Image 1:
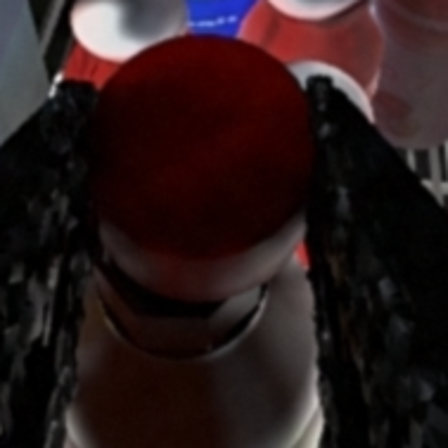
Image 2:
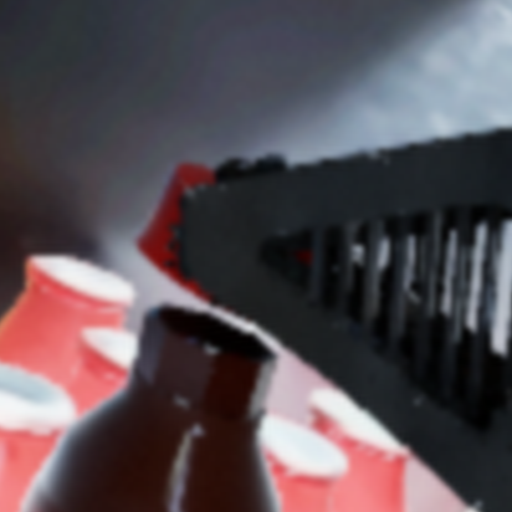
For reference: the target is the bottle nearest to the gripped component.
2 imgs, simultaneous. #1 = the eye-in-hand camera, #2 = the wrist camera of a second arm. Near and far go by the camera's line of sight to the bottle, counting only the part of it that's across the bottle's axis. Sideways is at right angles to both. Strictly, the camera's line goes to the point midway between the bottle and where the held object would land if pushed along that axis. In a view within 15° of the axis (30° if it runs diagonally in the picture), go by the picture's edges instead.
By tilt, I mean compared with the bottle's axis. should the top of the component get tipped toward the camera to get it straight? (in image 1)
no
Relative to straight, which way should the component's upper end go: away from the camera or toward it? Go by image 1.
Its upper end should go away from the camera.
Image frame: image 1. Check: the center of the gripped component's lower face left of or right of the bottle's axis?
right
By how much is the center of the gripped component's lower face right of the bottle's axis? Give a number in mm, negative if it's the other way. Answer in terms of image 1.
+3.9
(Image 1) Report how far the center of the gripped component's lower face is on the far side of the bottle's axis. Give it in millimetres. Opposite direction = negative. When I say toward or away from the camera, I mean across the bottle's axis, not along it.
+2.8
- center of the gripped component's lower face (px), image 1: (203, 179)
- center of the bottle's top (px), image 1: (178, 230)
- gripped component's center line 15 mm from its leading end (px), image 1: (201, 136)
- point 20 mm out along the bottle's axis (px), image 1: (171, 153)
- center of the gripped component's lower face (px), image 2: (212, 280)
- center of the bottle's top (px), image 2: (211, 332)
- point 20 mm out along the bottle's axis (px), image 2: (239, 227)
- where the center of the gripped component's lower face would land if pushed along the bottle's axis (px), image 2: (201, 321)
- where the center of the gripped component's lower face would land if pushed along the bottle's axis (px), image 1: (204, 209)
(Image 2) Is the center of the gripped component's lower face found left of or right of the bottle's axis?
left
